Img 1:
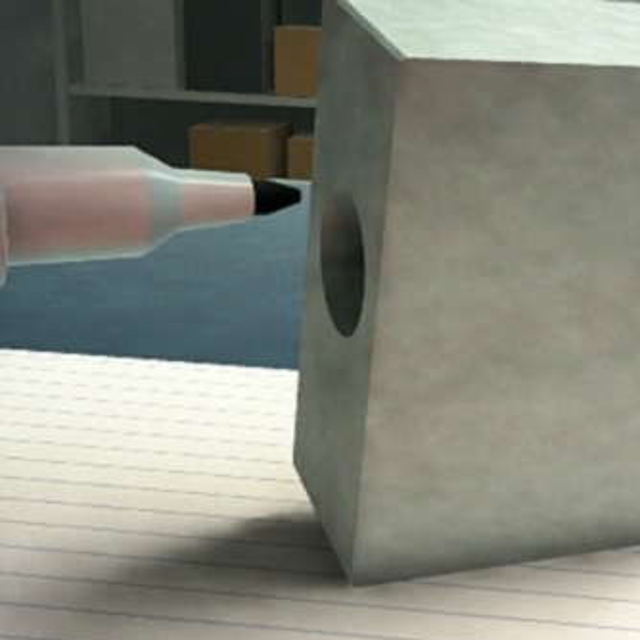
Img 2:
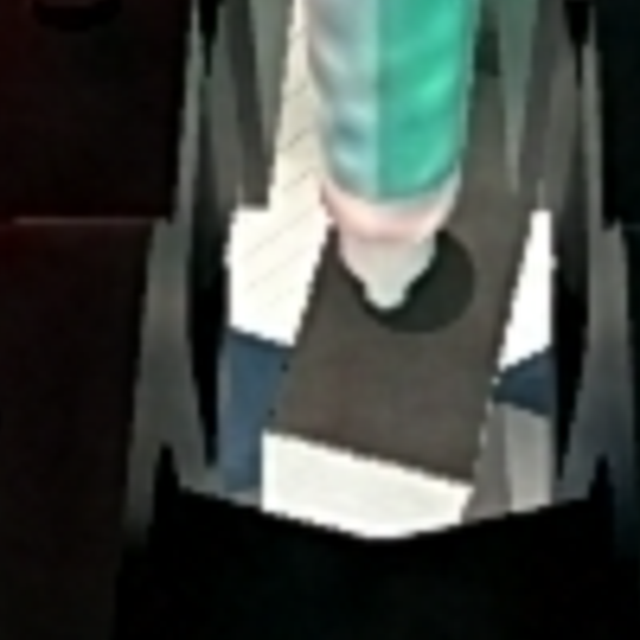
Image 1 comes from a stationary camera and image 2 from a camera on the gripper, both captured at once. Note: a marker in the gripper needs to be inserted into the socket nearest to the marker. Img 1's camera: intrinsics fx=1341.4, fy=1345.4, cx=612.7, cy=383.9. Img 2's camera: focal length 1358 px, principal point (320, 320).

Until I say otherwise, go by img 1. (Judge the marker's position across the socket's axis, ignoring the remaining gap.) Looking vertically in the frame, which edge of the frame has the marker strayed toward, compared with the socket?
The top edge
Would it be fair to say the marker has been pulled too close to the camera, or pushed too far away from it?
pulled
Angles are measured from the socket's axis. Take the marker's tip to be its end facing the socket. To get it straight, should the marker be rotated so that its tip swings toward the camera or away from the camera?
Toward the camera
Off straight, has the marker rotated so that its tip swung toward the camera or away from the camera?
Away from the camera
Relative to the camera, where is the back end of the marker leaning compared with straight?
Toward the camera
